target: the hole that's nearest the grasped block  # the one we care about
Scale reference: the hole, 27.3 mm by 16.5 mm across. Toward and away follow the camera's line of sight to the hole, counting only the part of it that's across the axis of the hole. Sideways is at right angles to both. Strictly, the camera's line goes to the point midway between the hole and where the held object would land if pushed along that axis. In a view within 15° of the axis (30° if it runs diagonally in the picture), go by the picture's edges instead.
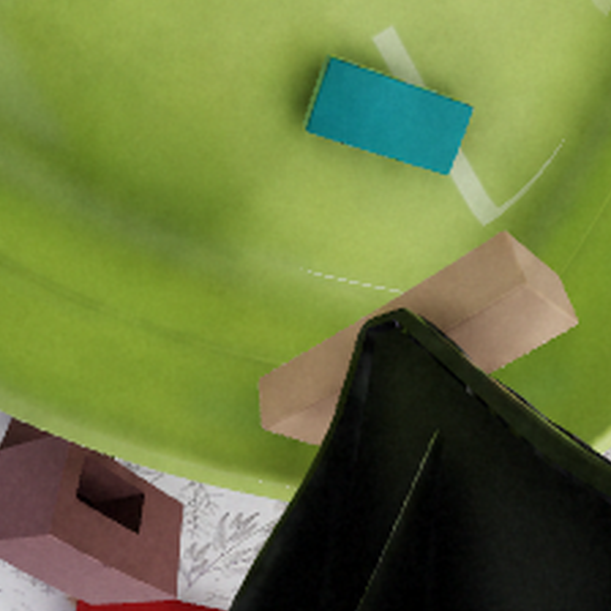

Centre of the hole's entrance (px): (112,495)
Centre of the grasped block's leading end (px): (295,416)
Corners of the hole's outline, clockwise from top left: (85,453), (145,492), (139,535), (75,497)
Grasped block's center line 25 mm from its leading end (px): (366,379)
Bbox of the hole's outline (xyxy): [75, 453, 145, 535]
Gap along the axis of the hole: 79.6 mm
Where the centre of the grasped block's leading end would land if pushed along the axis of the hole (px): (96,473)
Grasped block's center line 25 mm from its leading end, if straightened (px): (379,386)
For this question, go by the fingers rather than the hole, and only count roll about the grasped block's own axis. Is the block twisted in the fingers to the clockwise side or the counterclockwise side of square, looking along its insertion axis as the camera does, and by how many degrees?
the counterclockwise side, 10 degrees
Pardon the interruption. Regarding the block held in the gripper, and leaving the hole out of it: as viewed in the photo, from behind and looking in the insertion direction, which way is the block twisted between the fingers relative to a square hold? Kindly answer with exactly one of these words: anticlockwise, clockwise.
anticlockwise
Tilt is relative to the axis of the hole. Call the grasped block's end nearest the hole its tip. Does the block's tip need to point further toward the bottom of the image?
No
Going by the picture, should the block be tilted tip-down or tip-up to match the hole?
tip-up
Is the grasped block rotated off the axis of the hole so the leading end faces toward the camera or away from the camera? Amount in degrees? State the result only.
11° away
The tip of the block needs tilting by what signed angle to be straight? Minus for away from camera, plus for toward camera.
+11°
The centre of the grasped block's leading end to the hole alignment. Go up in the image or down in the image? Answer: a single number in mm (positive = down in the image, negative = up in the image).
8.2
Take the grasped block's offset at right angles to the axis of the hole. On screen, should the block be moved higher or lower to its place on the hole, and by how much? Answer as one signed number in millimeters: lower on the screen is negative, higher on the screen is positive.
-8.2 mm
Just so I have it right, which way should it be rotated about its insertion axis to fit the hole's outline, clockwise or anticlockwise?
Clockwise
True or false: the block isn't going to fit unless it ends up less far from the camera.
False
